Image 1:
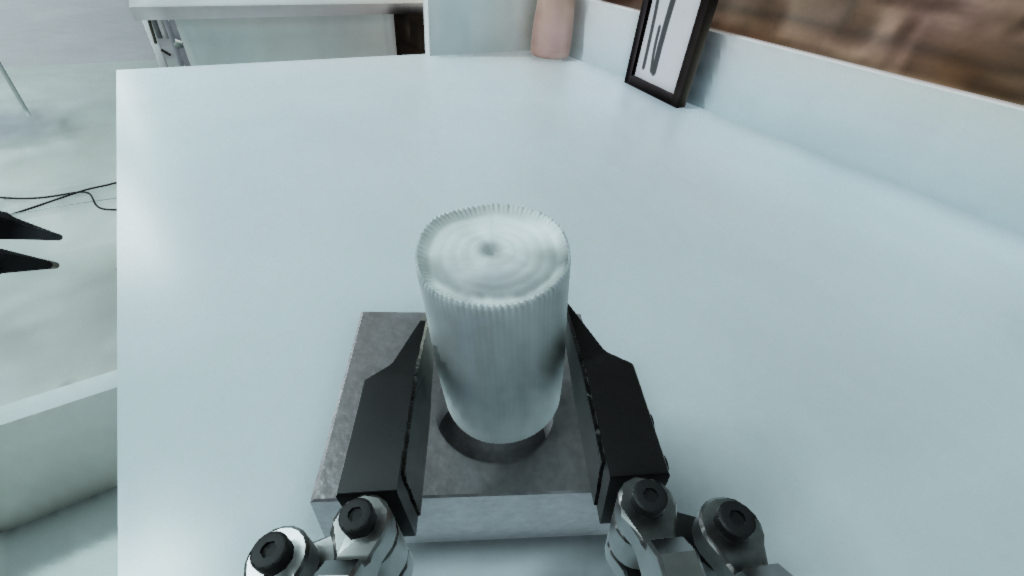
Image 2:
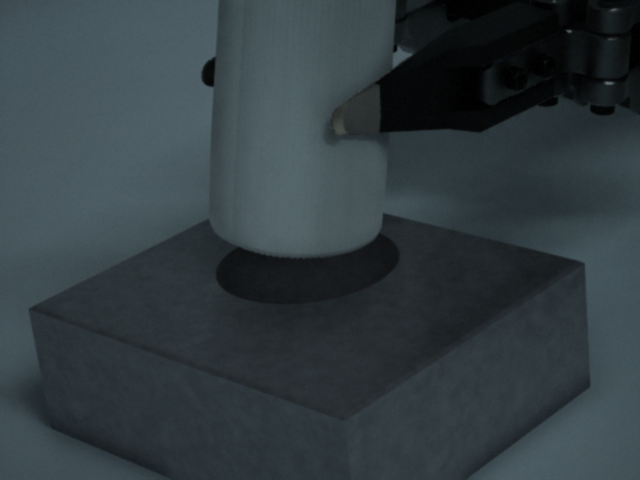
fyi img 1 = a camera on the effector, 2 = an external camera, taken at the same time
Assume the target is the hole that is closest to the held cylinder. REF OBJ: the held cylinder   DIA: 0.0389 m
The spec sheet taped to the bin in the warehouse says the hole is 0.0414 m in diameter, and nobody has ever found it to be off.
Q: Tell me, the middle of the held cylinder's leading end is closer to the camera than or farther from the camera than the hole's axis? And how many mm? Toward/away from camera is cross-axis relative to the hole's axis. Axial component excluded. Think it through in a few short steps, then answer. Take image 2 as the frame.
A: Image 2: leading end at (295, 228), hole at (307, 262)
Image 1: leading end at (502, 391), hole at (494, 406)
Let g be the gap along the axis, d the offset away from image 2's camera, and s the offset to the right in image 2
s ≈ -1.7 mm
In image 2 it looks 7.9 mm out along the axis: 0.91 g + 0.41 d = 7.9
In image 1 it looks 2.2 mm across the axis (right is positive): 0.79 d - 0.61 s = 2.2
Solving: g = 8.0 mm, d = 1.5 mm
Final answer: farther, 1.5 mm
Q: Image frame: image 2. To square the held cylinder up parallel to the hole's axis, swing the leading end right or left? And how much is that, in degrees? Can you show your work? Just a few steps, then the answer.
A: Leading end at (295, 228)
50 mm back along its center line: (307, 8)
If it were straight, that would be at (269, 9)
The difference has a component of 38.3 px right
At about 4.78 px/mm, that's 38.3 / 4.78 = 8.0 mm
Its top leans asin(8.0 / 50) = 9° that way, so its leading end points left
Final answer: right, 9°
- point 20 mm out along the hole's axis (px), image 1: (498, 368)
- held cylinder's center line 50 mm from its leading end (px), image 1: (494, 286)
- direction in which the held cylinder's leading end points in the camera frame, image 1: [0.03, 0.69, 0.72]
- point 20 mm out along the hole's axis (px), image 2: (297, 179)
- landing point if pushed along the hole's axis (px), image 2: (299, 261)
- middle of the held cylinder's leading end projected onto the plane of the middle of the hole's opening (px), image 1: (501, 406)
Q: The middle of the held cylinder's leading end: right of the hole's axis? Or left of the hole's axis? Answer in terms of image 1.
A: right
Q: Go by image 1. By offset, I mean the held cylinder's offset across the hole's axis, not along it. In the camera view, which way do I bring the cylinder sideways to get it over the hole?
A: To the left
